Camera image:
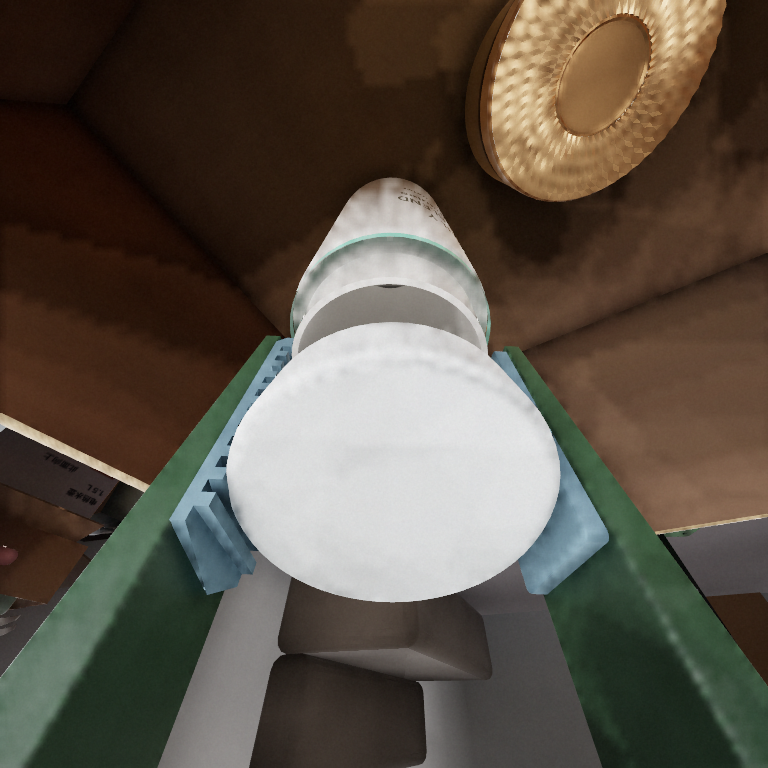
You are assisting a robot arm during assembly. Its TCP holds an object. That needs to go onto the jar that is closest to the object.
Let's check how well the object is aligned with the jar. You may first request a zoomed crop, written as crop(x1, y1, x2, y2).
crop(200, 150, 670, 620)
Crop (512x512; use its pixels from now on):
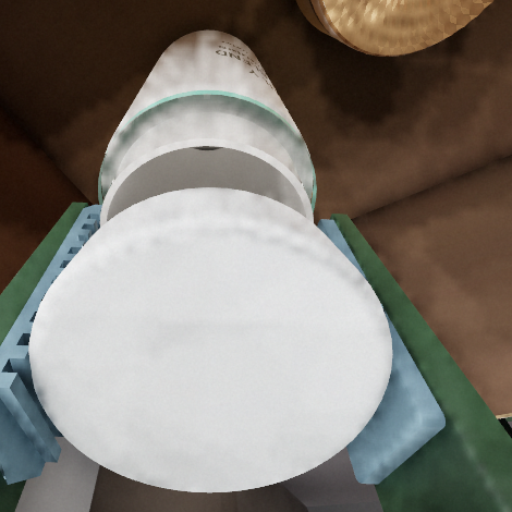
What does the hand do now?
Tilt the object's back end 16° away from the viewer, pivoting on its leading end. Shift the object 0.66 cm toward the viewer. Then slide it straight on.
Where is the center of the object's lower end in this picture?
(207, 322)
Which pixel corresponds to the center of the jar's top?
(205, 242)
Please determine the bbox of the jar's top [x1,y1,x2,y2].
[100, 137, 313, 309]
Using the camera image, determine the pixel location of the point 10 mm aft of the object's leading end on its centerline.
(208, 362)
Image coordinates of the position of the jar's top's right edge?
(311, 242)
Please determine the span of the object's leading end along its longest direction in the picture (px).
279 px
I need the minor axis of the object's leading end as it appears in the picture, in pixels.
230 px
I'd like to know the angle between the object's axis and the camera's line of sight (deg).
37°
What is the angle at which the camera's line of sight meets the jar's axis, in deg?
39°
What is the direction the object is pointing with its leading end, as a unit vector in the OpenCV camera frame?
[0.01, -0.43, 0.90]
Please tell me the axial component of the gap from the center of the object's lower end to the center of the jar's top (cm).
1.52 cm
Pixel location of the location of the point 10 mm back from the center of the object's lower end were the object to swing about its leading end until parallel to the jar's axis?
(207, 373)
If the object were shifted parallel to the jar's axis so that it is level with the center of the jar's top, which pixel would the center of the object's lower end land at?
(208, 265)
